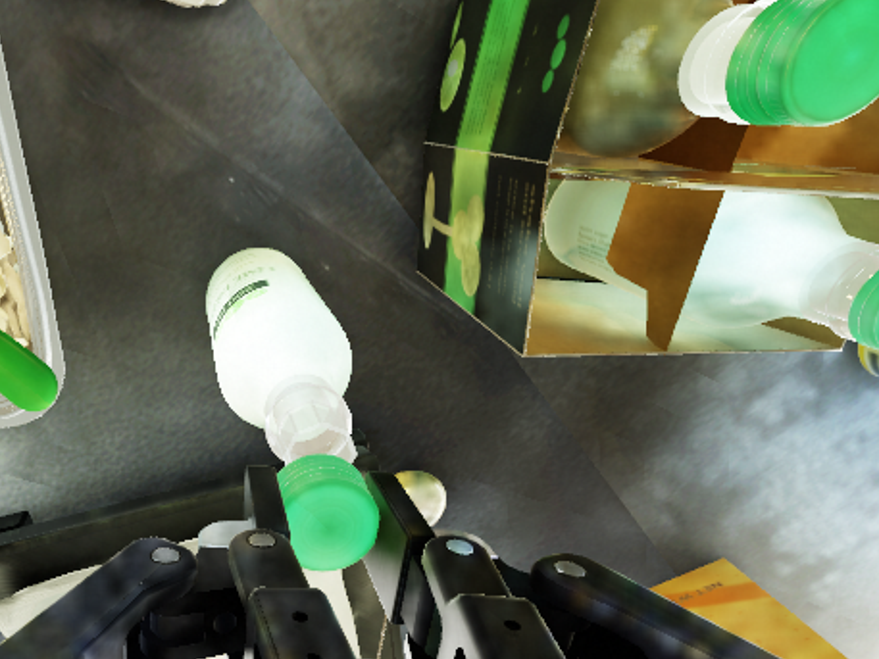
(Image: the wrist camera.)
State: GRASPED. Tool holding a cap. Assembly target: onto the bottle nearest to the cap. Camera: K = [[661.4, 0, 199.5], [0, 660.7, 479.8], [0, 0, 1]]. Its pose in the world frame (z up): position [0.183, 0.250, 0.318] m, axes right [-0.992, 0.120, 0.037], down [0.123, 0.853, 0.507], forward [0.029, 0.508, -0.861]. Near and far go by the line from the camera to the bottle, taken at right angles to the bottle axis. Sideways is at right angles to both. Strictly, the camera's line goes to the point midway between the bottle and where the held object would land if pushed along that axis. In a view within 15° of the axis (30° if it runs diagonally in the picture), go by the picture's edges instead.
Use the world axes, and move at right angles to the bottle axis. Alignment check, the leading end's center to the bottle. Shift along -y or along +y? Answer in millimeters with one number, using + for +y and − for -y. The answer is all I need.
-5
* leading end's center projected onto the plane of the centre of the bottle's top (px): (307, 473)
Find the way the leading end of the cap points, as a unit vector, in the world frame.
[-0.02, 0.11, -0.99]
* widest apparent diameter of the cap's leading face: 97 px
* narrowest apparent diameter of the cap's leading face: 85 px
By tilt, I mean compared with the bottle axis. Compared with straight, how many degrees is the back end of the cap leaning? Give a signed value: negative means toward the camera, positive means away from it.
-7°
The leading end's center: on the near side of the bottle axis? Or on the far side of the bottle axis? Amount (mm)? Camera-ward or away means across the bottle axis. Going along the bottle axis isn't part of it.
far side, 4 mm
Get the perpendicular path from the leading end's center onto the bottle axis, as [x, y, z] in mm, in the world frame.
[-3.6, -5.2, 0.0]
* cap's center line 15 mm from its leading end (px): (325, 523)
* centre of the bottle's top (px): (320, 455)
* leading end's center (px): (315, 496)
